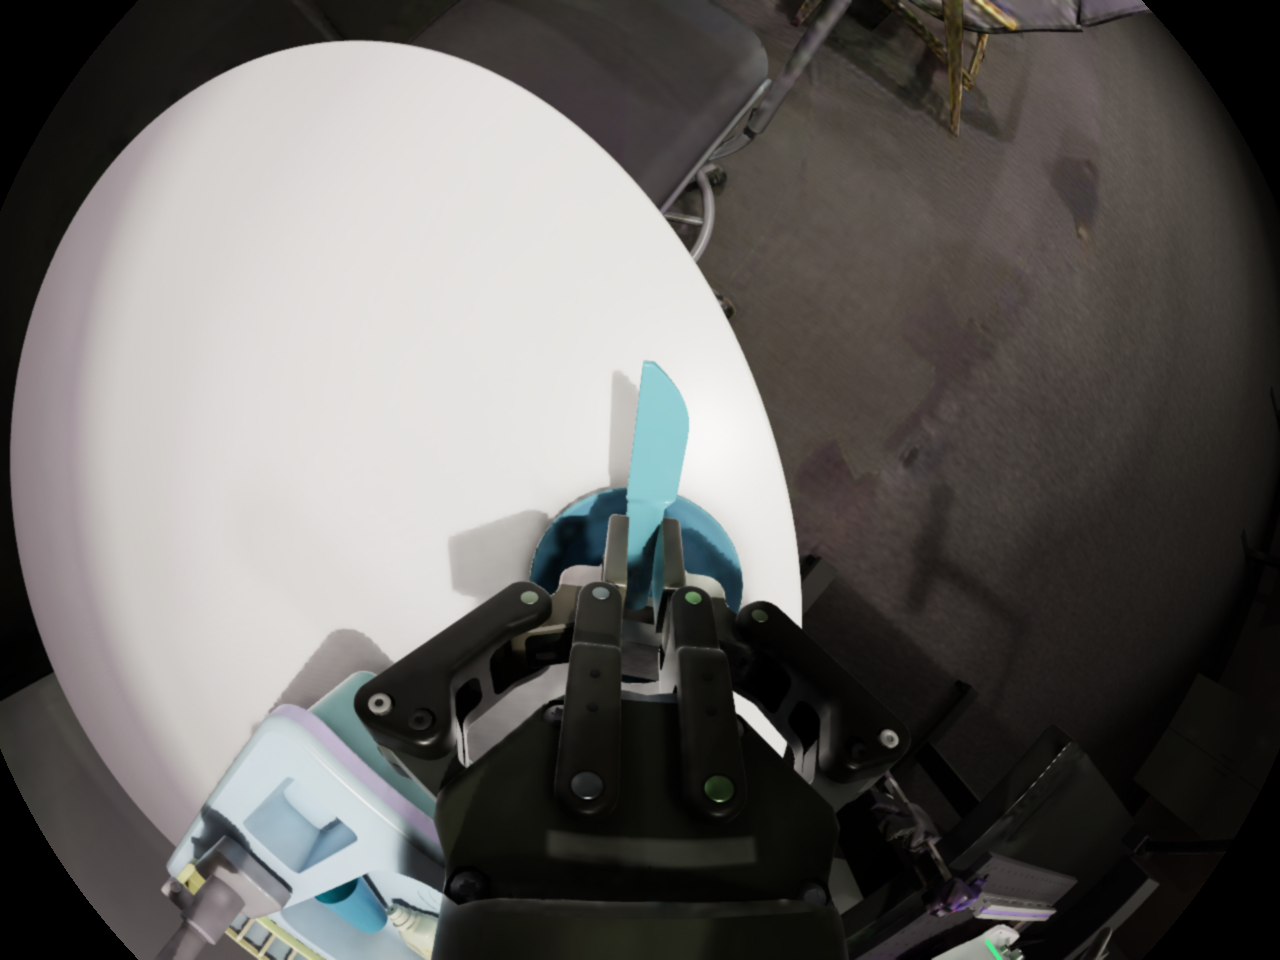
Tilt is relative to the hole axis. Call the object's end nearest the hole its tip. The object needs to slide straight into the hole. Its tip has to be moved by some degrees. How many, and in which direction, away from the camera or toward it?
6 degrees, away from the camera.

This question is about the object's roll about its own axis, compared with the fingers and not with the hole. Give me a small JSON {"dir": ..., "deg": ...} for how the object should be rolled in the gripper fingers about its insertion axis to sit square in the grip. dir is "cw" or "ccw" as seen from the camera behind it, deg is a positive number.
{"dir": "ccw", "deg": 7}

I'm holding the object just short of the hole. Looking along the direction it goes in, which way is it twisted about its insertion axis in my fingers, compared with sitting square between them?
Clockwise

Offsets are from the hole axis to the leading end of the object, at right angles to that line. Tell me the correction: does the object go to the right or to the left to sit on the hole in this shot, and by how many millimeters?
To the right, 2.2 millimeters
